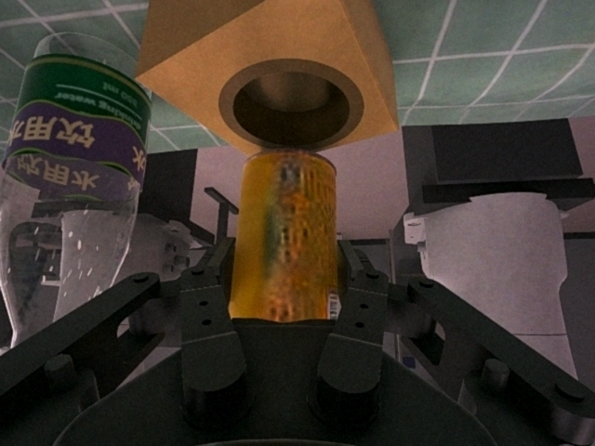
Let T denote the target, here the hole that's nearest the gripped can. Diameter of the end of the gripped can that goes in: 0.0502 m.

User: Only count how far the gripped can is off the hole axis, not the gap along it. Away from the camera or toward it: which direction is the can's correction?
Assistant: Toward the camera.
